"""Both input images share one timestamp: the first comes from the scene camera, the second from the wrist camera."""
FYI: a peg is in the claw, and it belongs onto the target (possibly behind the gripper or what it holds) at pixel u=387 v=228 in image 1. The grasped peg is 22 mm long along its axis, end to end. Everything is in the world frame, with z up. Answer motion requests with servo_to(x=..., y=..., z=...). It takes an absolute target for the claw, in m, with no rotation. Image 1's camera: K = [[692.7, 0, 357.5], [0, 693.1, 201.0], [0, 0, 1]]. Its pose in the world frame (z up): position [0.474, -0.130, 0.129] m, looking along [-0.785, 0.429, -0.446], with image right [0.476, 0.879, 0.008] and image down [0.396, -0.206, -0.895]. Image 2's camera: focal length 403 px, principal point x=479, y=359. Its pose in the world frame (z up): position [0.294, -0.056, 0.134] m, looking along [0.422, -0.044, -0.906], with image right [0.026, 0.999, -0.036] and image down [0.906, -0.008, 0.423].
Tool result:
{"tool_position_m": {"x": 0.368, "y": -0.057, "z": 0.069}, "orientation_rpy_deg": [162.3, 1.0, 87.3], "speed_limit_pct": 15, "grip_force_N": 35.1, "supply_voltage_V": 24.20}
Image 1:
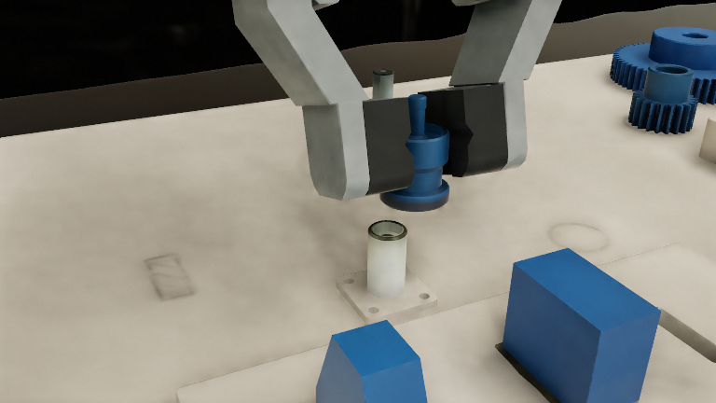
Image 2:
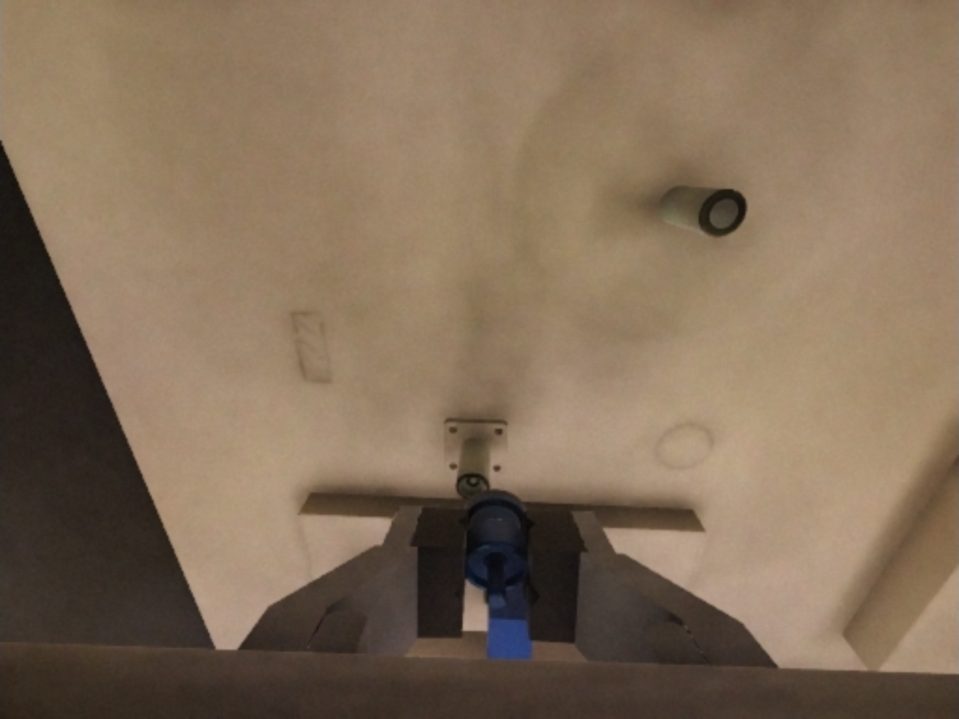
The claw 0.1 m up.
servo_to(x=0.368, y=-0.057, z=0.169)
